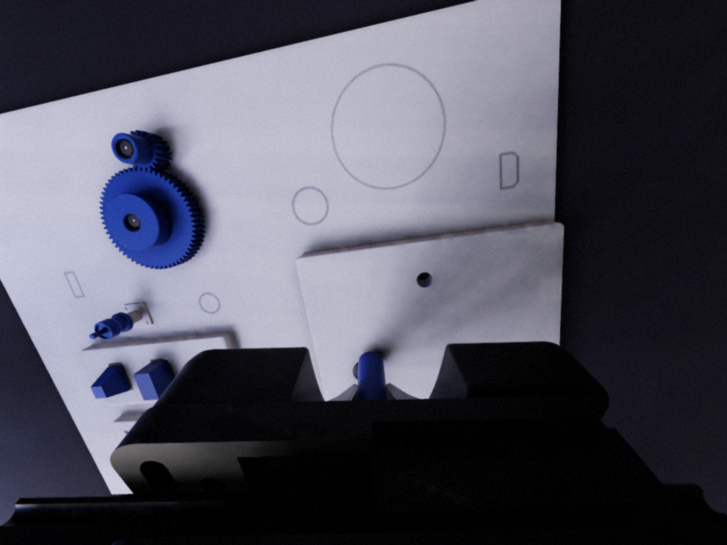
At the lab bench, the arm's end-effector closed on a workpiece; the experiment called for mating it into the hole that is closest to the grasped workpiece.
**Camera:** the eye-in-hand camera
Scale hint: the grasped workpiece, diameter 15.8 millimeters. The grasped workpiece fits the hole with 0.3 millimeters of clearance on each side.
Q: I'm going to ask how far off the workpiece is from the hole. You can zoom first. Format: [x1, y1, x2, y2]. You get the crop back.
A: [310, 300, 420, 410]
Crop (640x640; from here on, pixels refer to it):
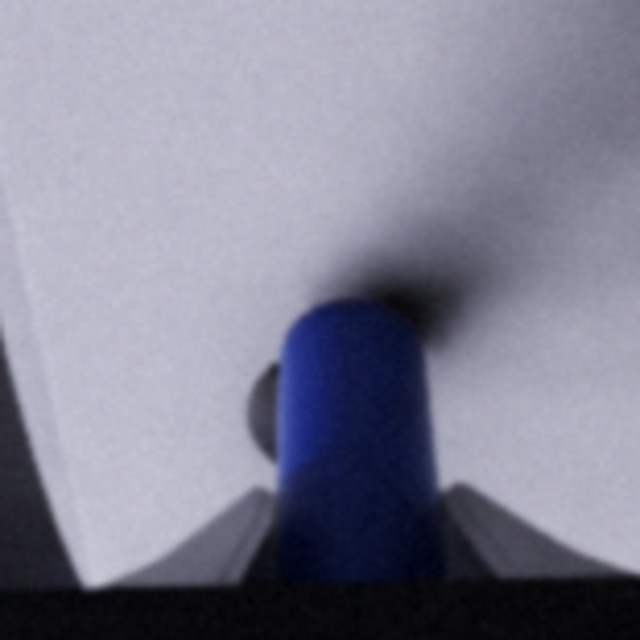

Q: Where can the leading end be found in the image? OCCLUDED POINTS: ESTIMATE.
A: [352, 356]

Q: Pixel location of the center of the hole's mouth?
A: [321, 417]

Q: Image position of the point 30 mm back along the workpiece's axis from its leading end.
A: [361, 565]

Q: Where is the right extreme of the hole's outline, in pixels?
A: [396, 428]

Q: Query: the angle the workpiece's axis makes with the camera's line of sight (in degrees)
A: 37 degrees

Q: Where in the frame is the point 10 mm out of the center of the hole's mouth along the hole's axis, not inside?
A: [313, 475]

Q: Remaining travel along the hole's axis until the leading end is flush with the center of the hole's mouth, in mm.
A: 4.0 mm

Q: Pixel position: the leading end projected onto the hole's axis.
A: [318, 439]

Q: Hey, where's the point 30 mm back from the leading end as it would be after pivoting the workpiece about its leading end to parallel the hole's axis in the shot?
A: [330, 549]

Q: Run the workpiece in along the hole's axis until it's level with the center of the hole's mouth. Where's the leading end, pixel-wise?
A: [354, 335]

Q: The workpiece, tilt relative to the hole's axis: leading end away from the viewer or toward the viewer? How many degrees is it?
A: toward, 3 degrees

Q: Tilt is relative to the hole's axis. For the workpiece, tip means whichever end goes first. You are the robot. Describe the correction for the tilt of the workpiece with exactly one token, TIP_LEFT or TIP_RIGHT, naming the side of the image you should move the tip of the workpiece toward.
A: TIP_RIGHT

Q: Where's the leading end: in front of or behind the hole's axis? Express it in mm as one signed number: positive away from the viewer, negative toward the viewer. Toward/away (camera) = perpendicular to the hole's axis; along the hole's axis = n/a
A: -11.1

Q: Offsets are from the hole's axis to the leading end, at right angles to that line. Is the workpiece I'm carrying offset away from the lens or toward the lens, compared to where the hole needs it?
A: It's offset toward the lens.
